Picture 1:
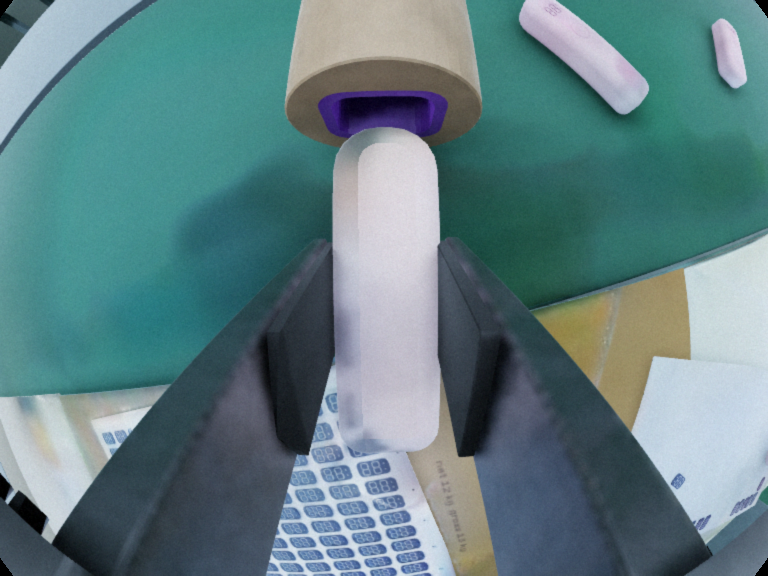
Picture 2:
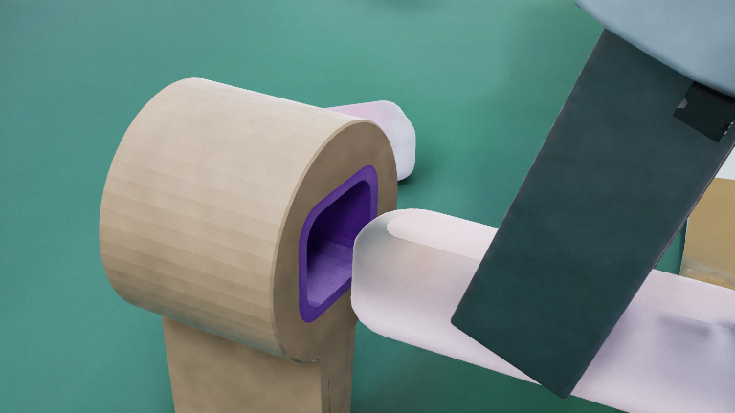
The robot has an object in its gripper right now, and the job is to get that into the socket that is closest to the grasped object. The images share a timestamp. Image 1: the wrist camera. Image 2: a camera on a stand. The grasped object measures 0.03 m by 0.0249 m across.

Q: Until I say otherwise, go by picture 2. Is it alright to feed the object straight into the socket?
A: No. Turn the object 4.1° counterclockwise, as seen from its rear end. Shift the object 2.2 mm up in the image and 1.6 mm toward the camera. Then guide it straight in.

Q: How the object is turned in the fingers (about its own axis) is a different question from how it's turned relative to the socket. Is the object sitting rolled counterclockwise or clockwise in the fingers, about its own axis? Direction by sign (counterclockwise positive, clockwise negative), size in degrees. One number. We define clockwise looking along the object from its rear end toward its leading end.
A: -3.6
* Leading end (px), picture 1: (384, 137)
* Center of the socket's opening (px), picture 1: (383, 117)
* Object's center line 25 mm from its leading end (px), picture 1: (385, 213)
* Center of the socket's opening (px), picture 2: (339, 242)
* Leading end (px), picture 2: (361, 259)
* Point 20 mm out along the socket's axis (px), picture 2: (413, 264)
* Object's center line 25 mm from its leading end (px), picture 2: (455, 285)
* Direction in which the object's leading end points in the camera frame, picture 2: [-0.88, -0.24, 0.41]
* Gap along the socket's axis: 6.0 mm
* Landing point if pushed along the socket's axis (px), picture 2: (339, 252)
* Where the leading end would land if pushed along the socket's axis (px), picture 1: (384, 121)

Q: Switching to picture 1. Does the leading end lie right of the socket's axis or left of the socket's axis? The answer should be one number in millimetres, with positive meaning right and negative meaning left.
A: 0.1

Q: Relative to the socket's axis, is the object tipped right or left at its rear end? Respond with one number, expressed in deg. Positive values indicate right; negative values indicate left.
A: 0.7
